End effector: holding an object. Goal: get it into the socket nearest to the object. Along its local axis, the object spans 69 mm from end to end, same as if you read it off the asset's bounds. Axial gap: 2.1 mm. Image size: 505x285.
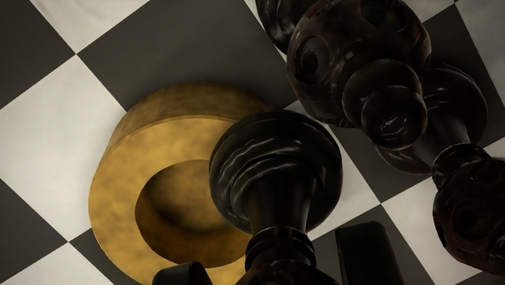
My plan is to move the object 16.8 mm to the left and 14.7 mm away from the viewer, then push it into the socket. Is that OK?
No. Swing the object's back end 4.3° toward the viewer, pivoting on its leading end. Then make that move, and guide it straight in.
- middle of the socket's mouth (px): (201, 217)
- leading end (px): (275, 166)
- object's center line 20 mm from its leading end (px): (280, 228)
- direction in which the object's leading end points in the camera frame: [0.00, -0.53, 0.85]
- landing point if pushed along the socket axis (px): (275, 161)
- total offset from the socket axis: 22.3 mm
